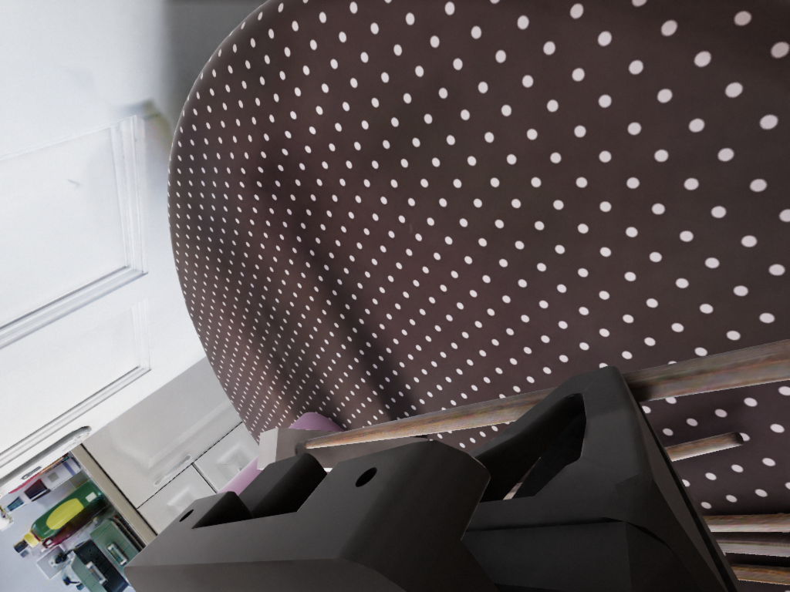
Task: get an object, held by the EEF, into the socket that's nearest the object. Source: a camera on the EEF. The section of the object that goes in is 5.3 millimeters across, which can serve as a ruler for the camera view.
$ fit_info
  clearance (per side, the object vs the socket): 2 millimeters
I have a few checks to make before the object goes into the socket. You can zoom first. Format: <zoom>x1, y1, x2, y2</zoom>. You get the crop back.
<zoom>250, 390, 350, 490</zoom>
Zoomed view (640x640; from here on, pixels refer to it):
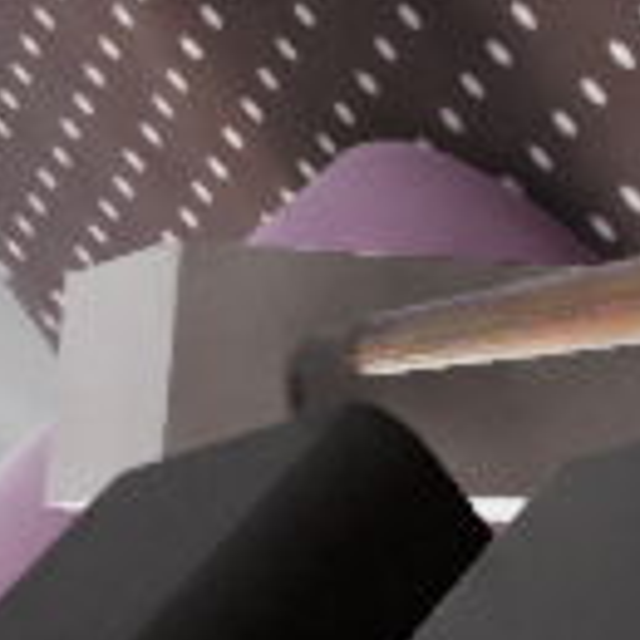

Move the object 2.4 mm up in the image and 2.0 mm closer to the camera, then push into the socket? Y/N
No. That move goes the wrong way. Swing the object's back end 3° closer to the camera, pivoting on its leading end. Move the object 2.4 mm down in the image and 2.0 mm closer to the camera. Then guide it straight in.
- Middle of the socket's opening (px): x=335, y=382
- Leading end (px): x=368, y=345
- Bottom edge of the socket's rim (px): x=343, y=437
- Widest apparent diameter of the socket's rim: 112 px
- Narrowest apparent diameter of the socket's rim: 100 px
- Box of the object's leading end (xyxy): [343, 317, 393, 374]
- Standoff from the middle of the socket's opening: 3.9 mm
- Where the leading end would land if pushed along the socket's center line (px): x=351, y=349
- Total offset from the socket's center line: 3.1 mm
